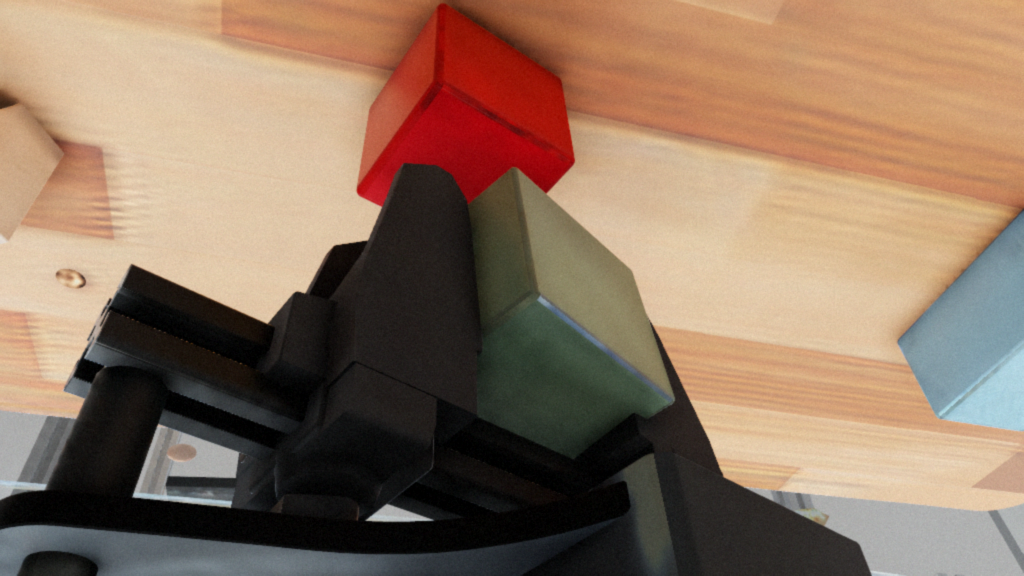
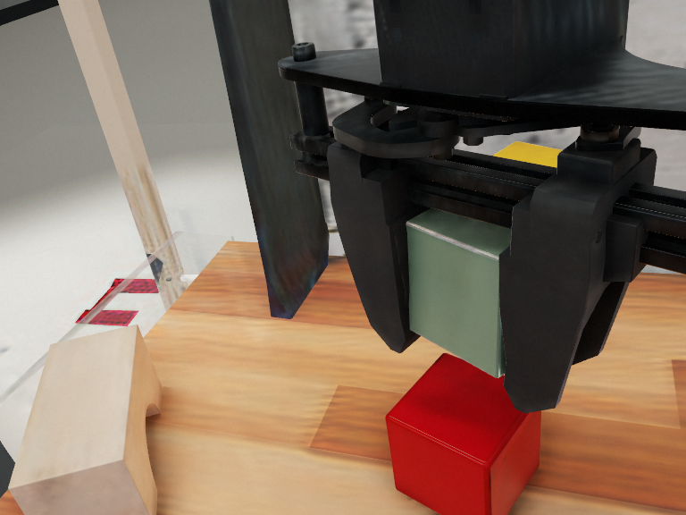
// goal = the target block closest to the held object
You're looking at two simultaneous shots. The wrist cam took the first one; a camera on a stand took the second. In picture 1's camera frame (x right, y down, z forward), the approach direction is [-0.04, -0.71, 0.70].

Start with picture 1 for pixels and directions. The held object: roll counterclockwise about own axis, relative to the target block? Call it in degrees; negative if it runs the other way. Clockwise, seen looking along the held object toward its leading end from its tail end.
-12
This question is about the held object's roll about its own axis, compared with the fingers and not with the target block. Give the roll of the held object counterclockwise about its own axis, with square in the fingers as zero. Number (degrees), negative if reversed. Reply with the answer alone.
-8
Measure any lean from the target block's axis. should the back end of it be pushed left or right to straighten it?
left
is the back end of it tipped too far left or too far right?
right
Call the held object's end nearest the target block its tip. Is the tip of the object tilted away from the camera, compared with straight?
Yes
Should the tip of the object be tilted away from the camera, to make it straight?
No
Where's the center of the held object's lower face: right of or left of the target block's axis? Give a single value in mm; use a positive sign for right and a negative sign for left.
7.1
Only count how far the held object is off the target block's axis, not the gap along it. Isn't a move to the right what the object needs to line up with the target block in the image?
No
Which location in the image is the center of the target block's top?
(464, 180)
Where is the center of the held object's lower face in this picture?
(508, 273)
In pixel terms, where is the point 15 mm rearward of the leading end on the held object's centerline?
(516, 338)
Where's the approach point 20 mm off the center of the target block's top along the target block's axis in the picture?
(464, 255)
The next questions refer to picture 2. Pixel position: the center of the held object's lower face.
(489, 325)
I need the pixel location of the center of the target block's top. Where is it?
(463, 401)
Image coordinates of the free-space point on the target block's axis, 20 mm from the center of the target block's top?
(459, 341)
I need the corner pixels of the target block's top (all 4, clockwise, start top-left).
(443, 349), (543, 387), (488, 466), (382, 415)
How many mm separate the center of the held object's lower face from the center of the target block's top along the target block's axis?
24.4 mm
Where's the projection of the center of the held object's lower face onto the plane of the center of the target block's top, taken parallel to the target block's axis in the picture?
(491, 400)
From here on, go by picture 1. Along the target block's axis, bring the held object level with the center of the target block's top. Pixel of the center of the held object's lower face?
(503, 180)
